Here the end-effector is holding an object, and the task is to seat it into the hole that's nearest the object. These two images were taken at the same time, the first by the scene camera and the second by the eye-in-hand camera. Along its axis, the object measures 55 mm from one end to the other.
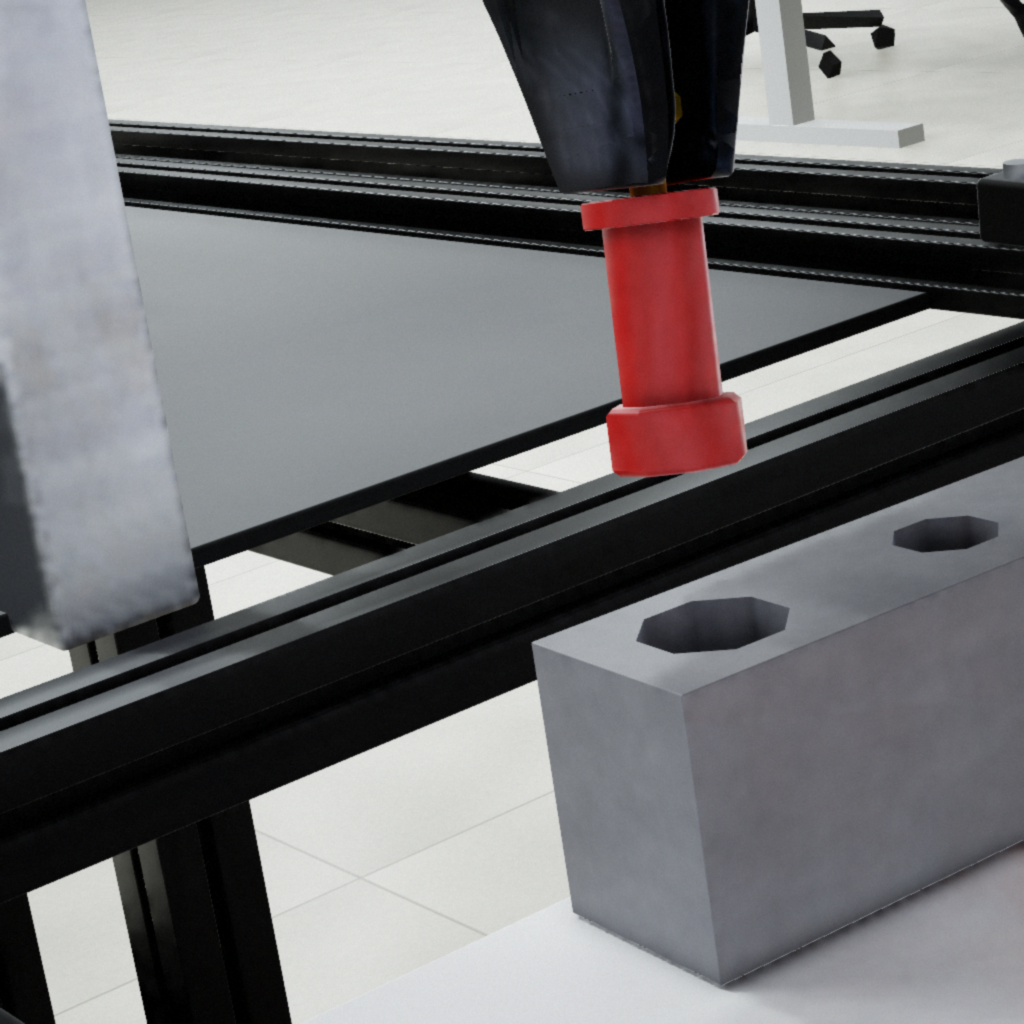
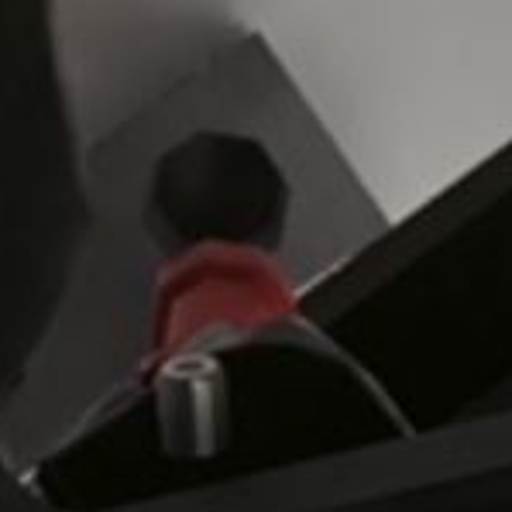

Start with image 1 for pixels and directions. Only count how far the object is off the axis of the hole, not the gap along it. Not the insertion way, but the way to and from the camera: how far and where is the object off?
12.2 mm too far from the camera
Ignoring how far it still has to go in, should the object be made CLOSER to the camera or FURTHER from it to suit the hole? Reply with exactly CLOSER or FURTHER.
CLOSER
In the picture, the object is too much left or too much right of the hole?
Too much left
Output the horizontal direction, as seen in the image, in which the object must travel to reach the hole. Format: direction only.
right
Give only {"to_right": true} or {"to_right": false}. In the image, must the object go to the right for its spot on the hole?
{"to_right": true}
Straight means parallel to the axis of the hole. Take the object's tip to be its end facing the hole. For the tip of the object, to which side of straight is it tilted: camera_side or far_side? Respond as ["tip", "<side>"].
["tip", "camera_side"]
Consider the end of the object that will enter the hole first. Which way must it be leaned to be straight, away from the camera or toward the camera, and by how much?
Away from the camera, 11°
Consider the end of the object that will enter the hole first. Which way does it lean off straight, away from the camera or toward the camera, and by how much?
Toward the camera, 11°
